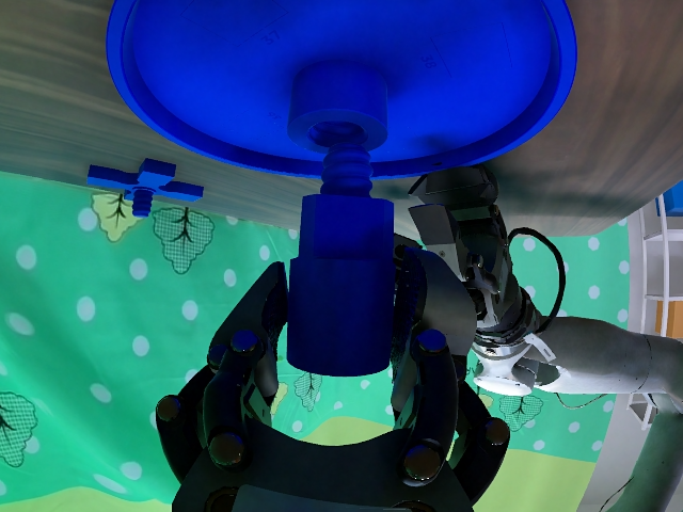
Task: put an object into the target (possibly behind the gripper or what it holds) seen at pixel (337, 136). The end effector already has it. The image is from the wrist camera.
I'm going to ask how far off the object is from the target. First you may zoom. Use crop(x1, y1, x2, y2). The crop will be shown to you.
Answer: crop(190, 100, 480, 390)
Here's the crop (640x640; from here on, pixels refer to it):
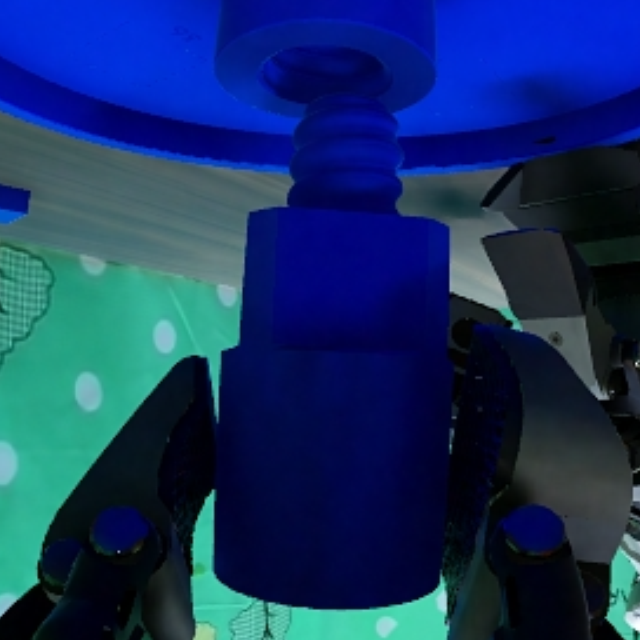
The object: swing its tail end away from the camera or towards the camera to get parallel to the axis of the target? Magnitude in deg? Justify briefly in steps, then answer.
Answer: If it were straight, the object would be seen about 66° from end-on
It's seen about 66° from end-on
Its tail end leans 66 - 66 = 0°
=> 0°
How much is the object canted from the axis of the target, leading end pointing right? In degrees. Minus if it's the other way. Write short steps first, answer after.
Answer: Leading end at (348, 110)
50 mm back along its center line: (336, 361)
If it were straight, that would be at (340, 361)
The difference has a component of 3.9 px left
At about 5.39 px/mm, that's 3.9 / 5.39 = 0.7 mm
Its tail end leans asin(0.7 / 50) = 1° that way, so its leading end points right
=> 1
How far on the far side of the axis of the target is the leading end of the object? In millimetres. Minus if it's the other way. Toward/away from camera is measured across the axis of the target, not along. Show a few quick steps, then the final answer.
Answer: Leading end at (348, 110), target at (326, 79)
Gap along the axis ≈ 4.5 mm
Pushed straight in, it lands at (349, 90)
Its miss has a component of 10.3 px away from the camera
Scale that way ≈ 2.21 px/mm
Offset = 10.3 / 2.21 = 4.7 mm
=> 4.7
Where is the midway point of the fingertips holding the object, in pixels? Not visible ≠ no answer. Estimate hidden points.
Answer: (337, 372)
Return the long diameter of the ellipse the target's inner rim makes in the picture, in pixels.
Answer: 132 px
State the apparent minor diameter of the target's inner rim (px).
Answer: 59 px
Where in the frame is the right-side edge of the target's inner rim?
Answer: (392, 82)
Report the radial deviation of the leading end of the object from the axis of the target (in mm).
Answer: 6.6 mm
